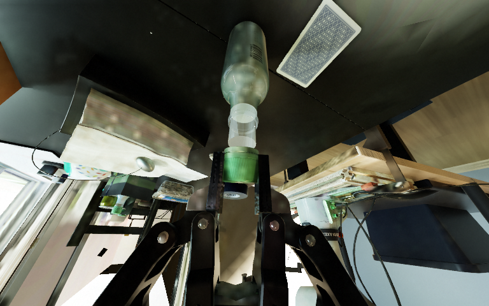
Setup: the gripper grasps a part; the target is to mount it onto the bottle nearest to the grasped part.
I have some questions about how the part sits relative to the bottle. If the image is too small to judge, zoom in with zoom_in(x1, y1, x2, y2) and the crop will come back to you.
zoom_in(190, 90, 290, 190)
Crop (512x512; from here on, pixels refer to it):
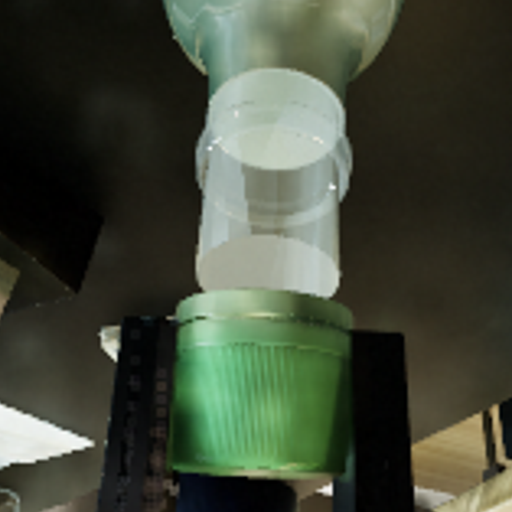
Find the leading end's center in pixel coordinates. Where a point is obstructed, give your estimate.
(265, 313)
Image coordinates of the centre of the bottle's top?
(268, 279)
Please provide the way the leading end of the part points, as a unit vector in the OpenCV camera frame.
[0.04, -0.97, 0.25]
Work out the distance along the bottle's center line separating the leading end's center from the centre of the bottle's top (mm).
5.0
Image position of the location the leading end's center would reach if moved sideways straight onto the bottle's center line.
(266, 308)
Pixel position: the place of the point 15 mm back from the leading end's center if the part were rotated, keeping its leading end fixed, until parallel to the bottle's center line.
(260, 409)
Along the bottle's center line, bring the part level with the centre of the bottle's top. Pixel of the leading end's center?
(266, 284)
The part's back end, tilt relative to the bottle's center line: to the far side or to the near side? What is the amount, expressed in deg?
16° to the far side
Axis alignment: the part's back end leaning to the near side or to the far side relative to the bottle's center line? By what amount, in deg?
16° to the far side
